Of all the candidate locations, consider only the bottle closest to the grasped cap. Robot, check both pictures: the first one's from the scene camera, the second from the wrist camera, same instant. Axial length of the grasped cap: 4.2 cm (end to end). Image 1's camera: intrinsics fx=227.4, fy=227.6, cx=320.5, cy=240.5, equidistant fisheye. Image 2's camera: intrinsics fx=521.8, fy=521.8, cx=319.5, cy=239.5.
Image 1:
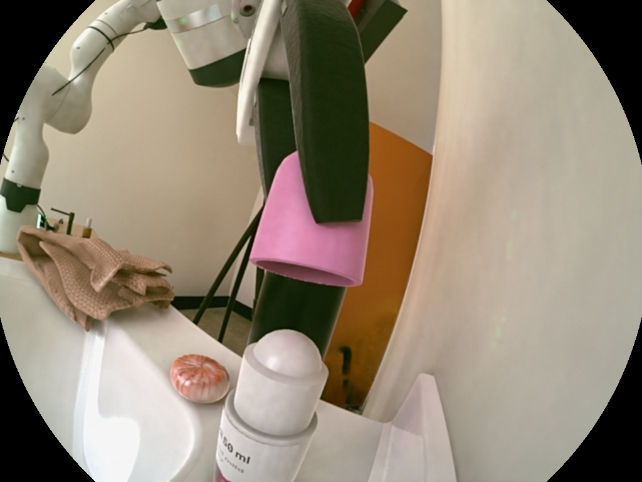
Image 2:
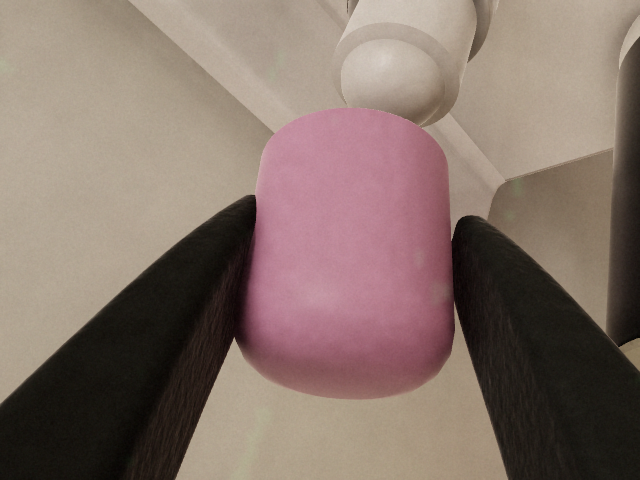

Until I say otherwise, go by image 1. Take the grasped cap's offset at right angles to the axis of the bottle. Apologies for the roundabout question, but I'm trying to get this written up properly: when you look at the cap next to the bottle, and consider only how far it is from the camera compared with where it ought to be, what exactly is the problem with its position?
It's too close to the camera
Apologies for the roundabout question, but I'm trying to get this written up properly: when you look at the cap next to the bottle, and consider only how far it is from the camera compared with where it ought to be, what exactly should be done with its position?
Move it farther from the camera
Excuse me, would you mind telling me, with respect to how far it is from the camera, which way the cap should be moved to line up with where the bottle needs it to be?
Farther from the camera
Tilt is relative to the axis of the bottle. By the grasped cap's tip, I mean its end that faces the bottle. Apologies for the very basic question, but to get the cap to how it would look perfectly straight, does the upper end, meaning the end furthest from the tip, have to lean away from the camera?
No
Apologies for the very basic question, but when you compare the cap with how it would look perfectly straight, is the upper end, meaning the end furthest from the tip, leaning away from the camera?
Yes
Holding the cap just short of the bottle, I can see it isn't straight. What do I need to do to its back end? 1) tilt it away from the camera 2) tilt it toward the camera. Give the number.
2
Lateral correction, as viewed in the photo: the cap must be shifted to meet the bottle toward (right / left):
Right
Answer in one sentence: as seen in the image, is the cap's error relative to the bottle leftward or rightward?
Its error is leftward.
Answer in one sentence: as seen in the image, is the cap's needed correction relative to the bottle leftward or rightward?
Its needed correction is rightward.
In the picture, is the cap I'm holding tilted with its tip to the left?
No
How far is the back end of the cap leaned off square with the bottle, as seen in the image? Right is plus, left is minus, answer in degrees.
-4°
